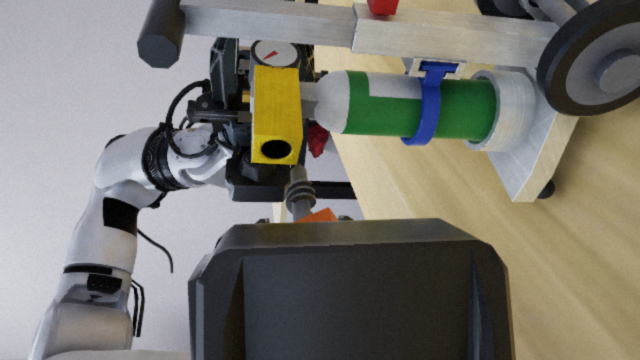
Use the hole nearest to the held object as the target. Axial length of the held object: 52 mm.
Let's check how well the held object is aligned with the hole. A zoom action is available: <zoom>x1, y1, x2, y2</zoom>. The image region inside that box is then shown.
<zoom>240, 100, 380, 240</zoom>
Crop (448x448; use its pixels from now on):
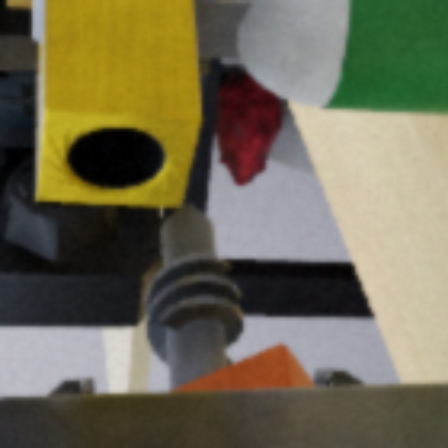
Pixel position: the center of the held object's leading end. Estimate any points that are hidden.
(186, 210)
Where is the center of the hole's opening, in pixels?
(115, 161)
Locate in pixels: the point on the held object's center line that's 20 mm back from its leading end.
(193, 309)
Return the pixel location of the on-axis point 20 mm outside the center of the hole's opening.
(120, 288)
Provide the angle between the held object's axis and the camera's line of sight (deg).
38
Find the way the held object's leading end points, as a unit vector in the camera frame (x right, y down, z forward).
[-0.08, -0.64, 0.76]
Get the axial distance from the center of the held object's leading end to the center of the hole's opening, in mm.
3
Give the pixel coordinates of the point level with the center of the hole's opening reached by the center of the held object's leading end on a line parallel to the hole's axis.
(184, 193)
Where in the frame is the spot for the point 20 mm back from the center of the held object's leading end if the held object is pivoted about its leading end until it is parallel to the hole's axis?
(195, 336)
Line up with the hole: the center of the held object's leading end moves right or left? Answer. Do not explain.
left
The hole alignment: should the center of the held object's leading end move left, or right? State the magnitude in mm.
9 mm left
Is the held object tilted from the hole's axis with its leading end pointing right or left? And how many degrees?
0°
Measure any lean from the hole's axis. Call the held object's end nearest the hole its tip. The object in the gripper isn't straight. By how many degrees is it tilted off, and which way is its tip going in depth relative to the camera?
15°, tip away from the camera
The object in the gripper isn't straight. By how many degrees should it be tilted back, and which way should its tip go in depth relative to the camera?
15°, tip toward the camera
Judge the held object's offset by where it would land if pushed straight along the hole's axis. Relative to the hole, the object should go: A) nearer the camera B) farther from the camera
A
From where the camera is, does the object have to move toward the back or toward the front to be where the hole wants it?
front
